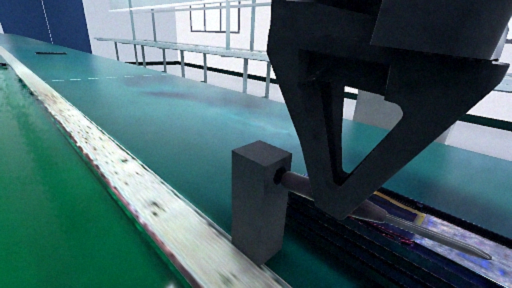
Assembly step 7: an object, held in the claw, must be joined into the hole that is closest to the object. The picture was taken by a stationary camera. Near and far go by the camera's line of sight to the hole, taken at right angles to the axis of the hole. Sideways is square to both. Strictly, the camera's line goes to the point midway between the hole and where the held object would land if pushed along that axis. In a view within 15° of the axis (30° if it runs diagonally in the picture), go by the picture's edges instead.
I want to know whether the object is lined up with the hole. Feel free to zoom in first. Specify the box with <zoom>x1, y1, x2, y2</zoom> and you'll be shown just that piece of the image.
<zoom>230, 120, 330, 220</zoom>
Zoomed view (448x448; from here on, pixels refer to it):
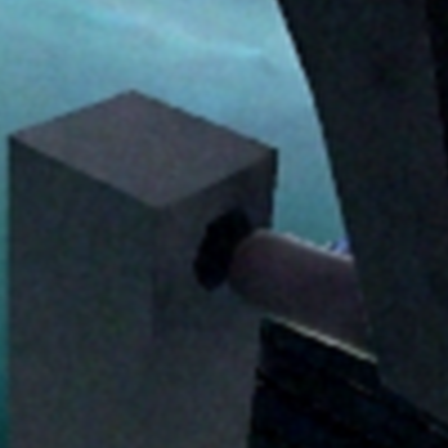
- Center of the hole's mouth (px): [223, 249]
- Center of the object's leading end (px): [244, 263]
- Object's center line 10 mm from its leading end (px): [310, 288]
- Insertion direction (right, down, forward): [-0.71, -0.31, 0.63]
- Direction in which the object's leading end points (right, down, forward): [-0.72, -0.21, 0.66]
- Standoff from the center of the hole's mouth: 3 mm
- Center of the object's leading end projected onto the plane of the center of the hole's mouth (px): [222, 252]
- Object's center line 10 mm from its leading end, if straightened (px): [309, 296]
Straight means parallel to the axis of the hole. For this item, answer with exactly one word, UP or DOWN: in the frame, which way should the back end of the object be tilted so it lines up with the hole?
DOWN
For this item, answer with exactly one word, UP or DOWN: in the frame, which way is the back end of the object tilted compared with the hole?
UP
